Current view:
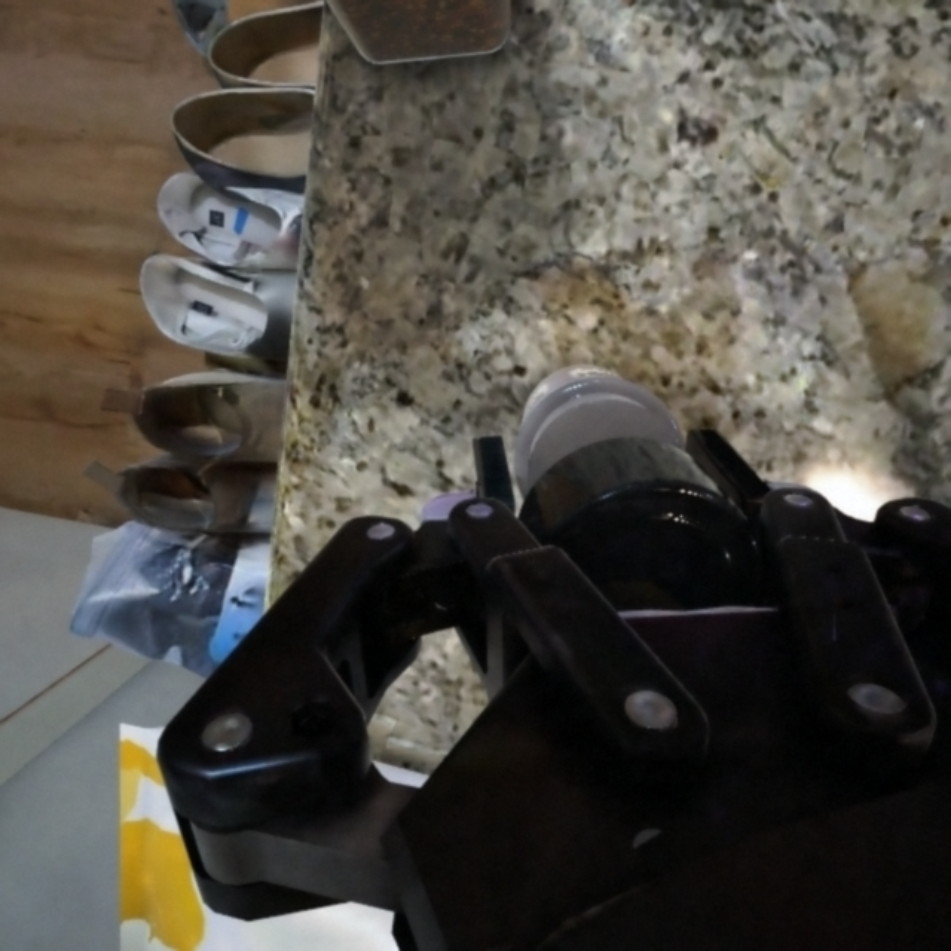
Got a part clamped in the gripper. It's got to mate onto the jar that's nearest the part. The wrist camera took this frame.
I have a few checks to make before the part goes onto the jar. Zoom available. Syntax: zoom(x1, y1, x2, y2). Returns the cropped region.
zoom(450, 340, 870, 760)
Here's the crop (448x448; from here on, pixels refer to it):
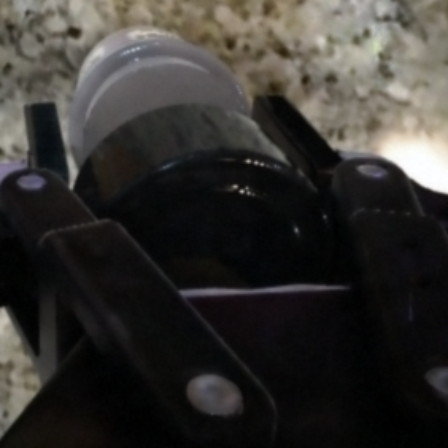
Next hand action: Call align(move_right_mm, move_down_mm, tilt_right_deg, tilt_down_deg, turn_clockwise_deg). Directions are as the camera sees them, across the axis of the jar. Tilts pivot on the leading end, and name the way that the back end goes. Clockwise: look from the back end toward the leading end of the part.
align(-0.7, -7.3, -8, -13, 0)
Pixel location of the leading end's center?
[179, 207]
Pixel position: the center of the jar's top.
[166, 146]
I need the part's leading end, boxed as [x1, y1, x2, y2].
[68, 103, 289, 299]
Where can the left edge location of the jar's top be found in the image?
[81, 145]
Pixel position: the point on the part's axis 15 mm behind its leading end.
[199, 247]
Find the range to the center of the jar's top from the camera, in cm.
16.9 cm
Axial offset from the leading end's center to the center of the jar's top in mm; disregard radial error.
Unclear from nearly end-on: probably 15 to 33 mm. A side view would settle it.
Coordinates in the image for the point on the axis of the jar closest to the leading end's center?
[177, 171]
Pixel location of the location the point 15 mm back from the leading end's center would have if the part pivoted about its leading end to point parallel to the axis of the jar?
[189, 231]
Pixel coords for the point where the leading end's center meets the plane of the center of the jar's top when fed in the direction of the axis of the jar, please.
[168, 177]
